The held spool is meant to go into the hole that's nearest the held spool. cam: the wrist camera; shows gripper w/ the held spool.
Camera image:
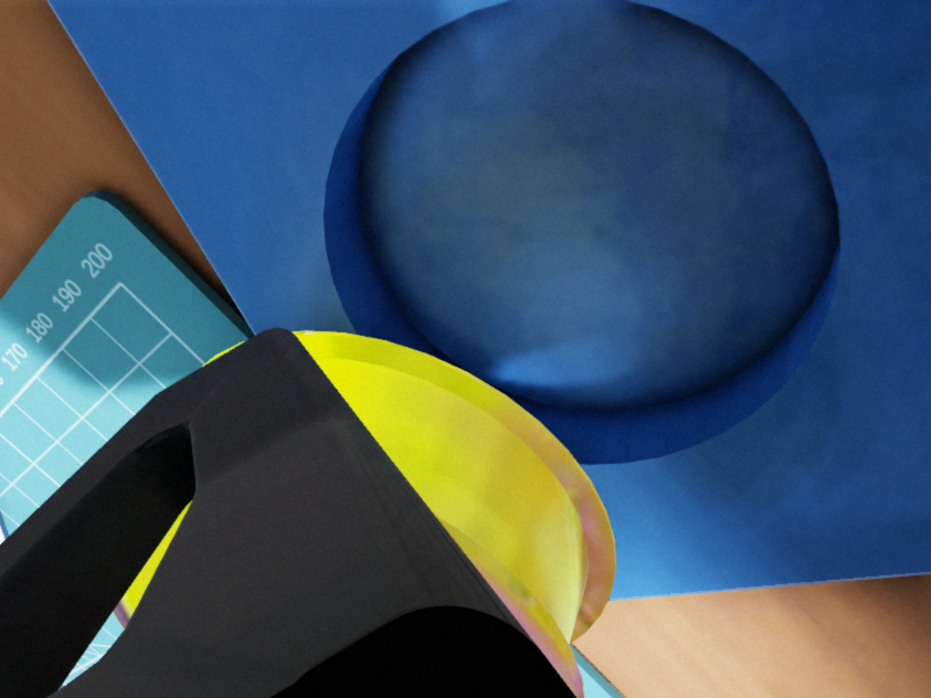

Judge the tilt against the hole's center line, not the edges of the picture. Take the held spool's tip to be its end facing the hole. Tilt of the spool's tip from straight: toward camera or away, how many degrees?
Toward, 5°
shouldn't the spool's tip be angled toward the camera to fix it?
no
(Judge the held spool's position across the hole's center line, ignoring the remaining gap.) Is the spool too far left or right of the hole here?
left
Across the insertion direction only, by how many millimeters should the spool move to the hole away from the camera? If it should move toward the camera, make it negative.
-22 mm
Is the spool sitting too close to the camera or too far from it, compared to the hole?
Too far
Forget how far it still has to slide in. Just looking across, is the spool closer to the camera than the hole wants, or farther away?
farther away
